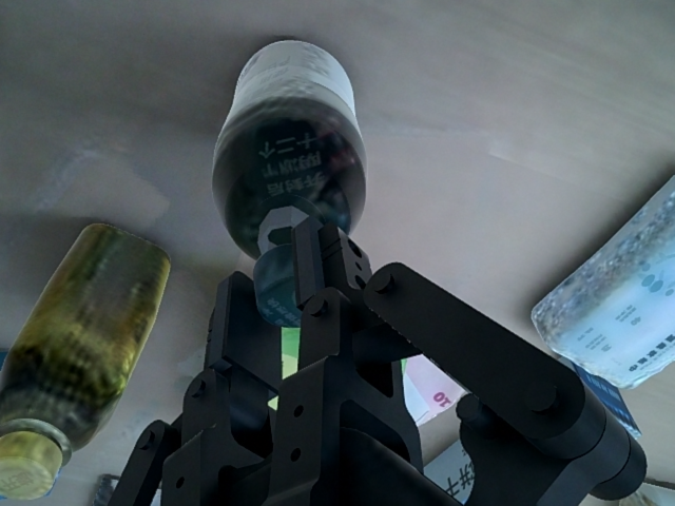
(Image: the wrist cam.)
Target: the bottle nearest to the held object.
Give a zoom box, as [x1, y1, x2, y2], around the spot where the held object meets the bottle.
[210, 160, 380, 330]
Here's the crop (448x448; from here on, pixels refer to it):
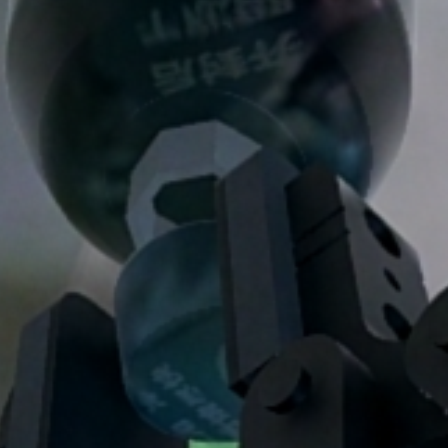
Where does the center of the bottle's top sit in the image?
(201, 228)
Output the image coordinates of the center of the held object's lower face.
(215, 290)
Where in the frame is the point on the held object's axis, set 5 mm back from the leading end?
(220, 319)
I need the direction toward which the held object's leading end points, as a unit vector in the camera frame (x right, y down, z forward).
[-0.17, -0.65, 0.74]
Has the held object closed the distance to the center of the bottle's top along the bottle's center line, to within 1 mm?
no
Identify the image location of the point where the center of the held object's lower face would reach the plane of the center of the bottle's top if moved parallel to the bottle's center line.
(219, 210)
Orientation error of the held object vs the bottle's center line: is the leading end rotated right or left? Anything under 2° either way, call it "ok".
left
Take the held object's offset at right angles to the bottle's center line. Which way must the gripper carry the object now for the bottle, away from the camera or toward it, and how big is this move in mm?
Away from the camera, 3 mm.
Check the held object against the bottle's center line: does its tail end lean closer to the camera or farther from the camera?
farther
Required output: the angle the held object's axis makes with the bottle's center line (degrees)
12
